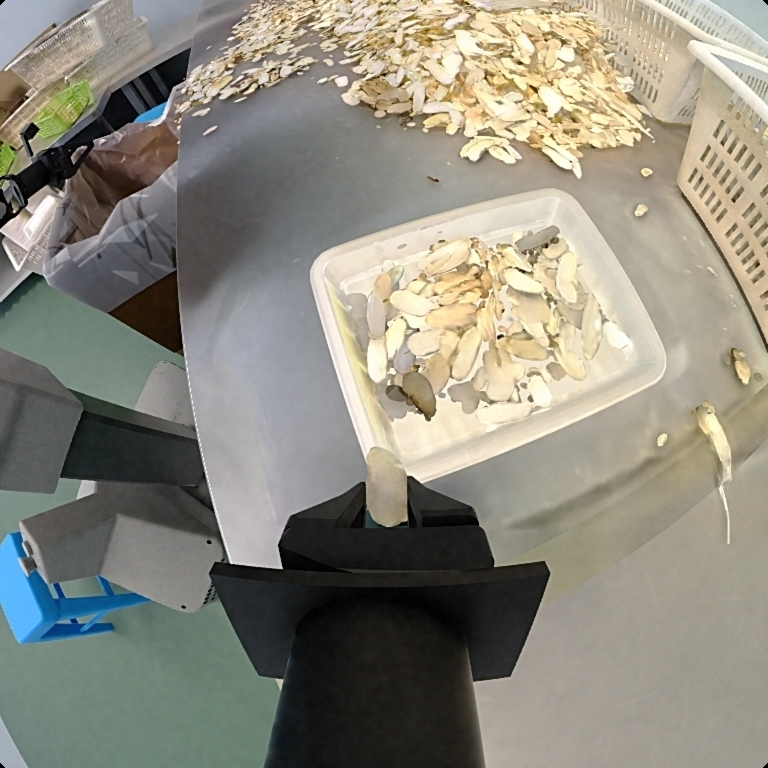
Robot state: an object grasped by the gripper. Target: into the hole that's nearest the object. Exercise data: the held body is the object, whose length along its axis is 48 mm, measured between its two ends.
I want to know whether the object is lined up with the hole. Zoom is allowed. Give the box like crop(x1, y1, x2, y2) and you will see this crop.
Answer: crop(320, 440, 460, 580)
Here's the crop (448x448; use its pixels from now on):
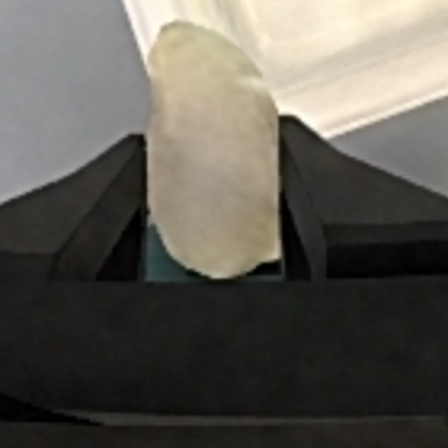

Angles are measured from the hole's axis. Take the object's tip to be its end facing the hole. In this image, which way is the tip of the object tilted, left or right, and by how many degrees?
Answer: Left, 2 degrees

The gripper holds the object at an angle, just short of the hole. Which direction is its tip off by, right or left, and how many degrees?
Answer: Left, 2 degrees

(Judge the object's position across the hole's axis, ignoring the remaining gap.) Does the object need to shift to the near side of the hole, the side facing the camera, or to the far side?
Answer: far

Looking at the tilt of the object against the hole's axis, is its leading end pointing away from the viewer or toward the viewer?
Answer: Toward

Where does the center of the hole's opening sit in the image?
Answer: [260, 268]

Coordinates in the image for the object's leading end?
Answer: [231, 277]

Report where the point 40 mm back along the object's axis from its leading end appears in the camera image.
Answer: [198, 65]

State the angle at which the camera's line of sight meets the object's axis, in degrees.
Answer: 64°

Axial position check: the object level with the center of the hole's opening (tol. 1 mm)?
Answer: Yes

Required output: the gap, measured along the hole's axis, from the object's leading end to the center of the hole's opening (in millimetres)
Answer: 0.9 mm

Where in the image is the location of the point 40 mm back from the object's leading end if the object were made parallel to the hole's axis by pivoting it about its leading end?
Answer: [193, 80]

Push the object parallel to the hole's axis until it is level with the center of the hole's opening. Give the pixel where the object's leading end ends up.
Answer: [231, 281]
